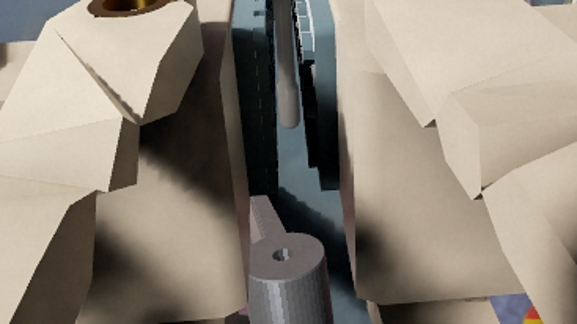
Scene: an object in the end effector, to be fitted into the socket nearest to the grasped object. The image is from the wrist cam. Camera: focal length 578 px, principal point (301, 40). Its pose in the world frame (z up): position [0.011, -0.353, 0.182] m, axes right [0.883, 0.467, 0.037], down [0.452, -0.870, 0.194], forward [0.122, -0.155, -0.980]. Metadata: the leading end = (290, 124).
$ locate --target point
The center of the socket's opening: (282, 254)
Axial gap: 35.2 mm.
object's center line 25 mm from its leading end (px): (282, 12)
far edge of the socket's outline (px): (282, 248)
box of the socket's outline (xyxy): [272, 248, 293, 260]
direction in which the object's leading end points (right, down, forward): [0.05, 0.89, 0.45]
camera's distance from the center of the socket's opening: 14.5 cm
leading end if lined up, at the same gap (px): (262, 112)
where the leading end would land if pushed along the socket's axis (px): (310, 276)
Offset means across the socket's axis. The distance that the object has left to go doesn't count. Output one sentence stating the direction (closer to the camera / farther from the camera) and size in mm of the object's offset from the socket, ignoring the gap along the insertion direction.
The object is 10.4 mm closer to the camera.
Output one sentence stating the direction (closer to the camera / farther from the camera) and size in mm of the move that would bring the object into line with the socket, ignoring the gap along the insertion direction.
Move it 10.4 mm farther from the camera.
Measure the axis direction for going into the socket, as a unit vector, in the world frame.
[0.57, -0.82, 0.00]
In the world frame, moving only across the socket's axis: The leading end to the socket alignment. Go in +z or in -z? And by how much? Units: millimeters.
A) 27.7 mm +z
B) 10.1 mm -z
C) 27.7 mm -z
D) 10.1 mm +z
B
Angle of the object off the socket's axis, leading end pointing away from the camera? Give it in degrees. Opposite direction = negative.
16
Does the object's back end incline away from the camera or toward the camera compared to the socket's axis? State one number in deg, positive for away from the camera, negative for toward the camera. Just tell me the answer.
-16
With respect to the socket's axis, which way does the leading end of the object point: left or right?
left
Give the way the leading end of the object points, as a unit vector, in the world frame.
[0.50, -0.82, -0.26]
